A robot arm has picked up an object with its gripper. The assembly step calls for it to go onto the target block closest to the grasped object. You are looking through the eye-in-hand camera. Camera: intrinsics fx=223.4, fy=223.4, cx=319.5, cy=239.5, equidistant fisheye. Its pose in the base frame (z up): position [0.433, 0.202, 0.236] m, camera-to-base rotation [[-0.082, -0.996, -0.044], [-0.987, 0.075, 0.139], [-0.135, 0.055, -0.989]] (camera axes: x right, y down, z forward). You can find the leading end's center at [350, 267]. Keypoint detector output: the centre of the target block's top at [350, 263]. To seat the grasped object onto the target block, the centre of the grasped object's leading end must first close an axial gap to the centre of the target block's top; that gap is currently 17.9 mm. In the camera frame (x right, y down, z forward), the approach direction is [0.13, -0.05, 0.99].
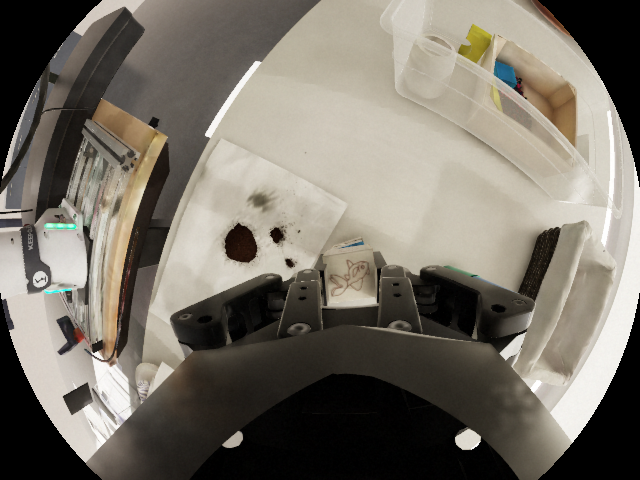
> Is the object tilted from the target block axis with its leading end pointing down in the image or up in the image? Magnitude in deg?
1.2° up
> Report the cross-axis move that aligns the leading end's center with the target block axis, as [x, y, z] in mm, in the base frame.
[-0.2, 0.0, 0.0]
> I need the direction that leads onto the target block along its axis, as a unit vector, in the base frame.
[0.00, 0.00, -1.00]
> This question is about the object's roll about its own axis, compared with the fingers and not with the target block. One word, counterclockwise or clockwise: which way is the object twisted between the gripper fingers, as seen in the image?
counterclockwise
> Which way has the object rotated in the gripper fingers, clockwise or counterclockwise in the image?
Counterclockwise
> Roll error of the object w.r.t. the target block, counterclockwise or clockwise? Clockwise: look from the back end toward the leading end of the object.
clockwise
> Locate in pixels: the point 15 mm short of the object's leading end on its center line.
[350, 271]
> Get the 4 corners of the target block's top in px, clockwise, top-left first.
[327, 251], [363, 240], [373, 275], [338, 285]
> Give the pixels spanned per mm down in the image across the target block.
1.2
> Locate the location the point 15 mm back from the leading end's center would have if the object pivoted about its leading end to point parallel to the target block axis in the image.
[350, 271]
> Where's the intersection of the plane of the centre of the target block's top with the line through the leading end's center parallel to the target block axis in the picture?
[350, 263]
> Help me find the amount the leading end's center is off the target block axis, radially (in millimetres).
0.2
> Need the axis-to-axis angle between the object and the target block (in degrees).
1.2
